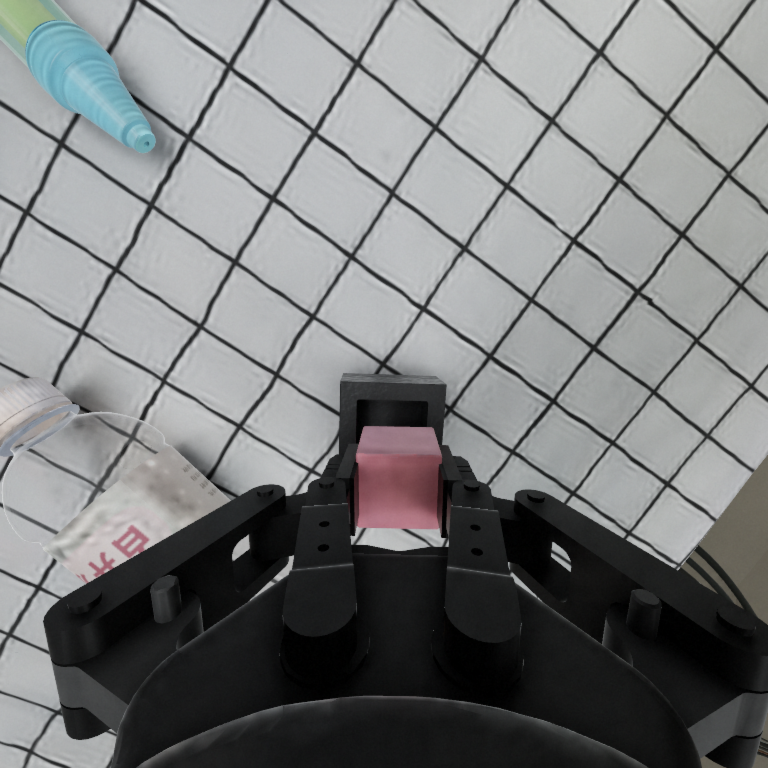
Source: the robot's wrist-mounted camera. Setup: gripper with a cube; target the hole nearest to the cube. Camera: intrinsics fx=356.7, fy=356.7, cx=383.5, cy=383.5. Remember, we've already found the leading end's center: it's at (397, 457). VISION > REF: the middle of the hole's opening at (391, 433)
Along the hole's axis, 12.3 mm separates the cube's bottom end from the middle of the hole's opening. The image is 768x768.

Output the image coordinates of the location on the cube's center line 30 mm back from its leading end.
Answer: (398, 489)
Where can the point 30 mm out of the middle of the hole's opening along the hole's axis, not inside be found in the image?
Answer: (396, 456)
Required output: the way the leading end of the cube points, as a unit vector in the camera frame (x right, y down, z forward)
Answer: [0.03, -0.21, 0.98]
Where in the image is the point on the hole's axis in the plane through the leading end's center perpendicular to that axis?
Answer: (393, 442)
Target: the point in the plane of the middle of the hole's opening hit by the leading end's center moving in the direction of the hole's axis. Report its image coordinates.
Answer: (395, 448)
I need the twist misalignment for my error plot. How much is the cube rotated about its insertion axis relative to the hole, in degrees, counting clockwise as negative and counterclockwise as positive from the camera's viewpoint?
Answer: 2°
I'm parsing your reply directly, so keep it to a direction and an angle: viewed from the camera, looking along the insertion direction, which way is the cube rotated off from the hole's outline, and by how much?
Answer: counterclockwise 2°
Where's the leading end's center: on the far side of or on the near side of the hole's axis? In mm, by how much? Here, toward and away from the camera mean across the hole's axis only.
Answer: far side, 8 mm
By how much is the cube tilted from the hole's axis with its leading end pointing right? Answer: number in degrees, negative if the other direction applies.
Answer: 5
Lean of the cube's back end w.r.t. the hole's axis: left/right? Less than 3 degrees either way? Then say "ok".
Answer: left
